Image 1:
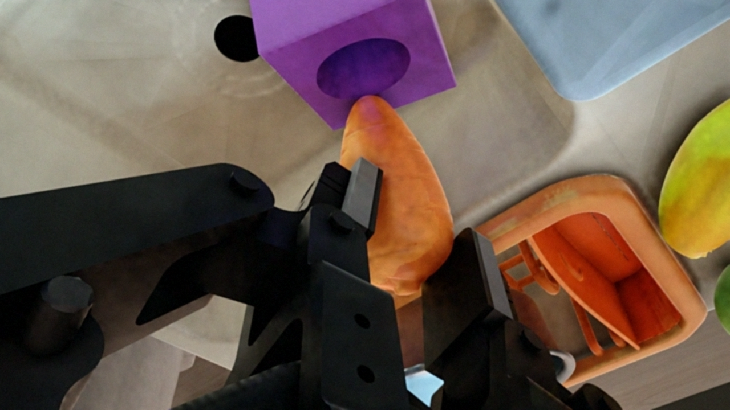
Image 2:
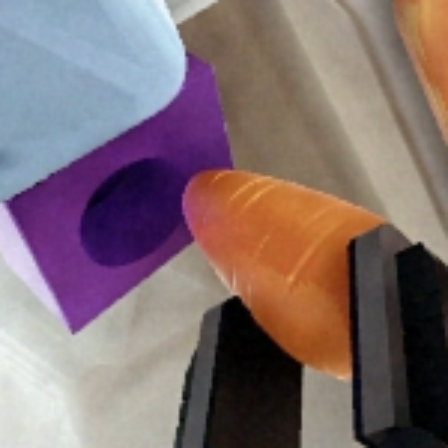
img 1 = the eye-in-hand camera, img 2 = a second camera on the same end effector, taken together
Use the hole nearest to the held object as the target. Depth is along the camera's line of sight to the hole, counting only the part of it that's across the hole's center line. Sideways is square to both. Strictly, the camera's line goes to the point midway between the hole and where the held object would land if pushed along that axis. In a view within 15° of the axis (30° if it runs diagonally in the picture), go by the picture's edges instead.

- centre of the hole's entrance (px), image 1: (364, 71)
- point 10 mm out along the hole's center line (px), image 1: (371, 102)
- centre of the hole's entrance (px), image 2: (137, 212)
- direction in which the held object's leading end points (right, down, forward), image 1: [-0.19, -0.94, 0.27]
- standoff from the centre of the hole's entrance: 0.3 mm
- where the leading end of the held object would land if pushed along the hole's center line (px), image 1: (368, 97)
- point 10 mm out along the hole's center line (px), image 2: (166, 236)

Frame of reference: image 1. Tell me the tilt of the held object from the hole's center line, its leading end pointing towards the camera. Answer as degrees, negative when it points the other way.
4
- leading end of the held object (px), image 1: (368, 97)
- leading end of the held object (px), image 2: (191, 187)
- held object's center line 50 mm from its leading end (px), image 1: (403, 261)

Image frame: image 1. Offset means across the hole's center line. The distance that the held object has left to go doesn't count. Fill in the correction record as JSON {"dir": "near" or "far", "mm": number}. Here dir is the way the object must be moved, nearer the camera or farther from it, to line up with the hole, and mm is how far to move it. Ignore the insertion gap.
{"dir": "near", "mm": 13.9}

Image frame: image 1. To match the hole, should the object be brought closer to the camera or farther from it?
Closer
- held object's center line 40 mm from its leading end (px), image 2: (333, 283)
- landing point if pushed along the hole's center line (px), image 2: (190, 186)

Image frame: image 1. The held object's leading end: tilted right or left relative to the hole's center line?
right

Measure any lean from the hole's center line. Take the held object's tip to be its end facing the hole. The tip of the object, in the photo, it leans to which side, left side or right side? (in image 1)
right

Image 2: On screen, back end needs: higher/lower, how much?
Lower, 2°

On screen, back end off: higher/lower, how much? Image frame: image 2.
Higher, 2°
